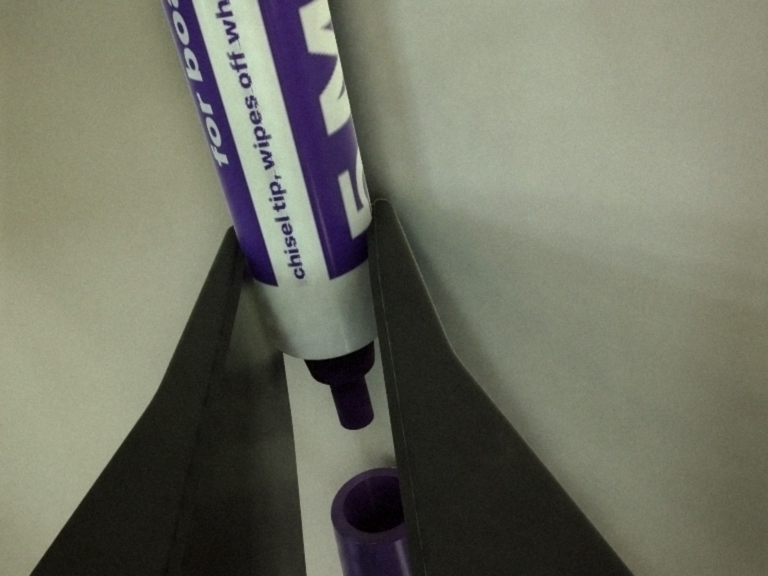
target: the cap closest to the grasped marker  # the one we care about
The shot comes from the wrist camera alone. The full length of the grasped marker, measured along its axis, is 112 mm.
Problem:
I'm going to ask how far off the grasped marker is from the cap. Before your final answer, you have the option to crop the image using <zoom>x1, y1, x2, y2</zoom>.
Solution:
<zoom>210, 186, 600, 576</zoom>
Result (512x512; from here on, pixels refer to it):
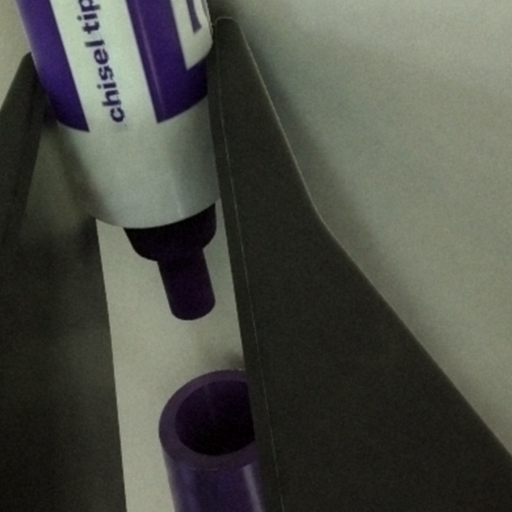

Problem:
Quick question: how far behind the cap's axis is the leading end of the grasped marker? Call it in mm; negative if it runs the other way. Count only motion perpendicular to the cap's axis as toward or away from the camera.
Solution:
0

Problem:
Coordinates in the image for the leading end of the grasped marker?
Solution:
(196, 317)

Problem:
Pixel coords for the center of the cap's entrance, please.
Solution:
(221, 416)

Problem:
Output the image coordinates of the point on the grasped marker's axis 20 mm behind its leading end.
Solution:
(157, 170)

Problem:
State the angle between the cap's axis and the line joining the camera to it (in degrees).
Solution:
42.4

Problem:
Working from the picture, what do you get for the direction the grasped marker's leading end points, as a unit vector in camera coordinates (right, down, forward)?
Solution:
[0.18, 0.82, 0.54]

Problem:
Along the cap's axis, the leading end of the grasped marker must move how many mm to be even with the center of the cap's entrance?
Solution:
16 mm

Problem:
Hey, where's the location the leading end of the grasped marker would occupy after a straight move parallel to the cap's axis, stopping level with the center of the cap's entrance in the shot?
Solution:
(222, 415)

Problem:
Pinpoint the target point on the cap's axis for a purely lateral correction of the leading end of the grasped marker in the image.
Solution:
(194, 318)
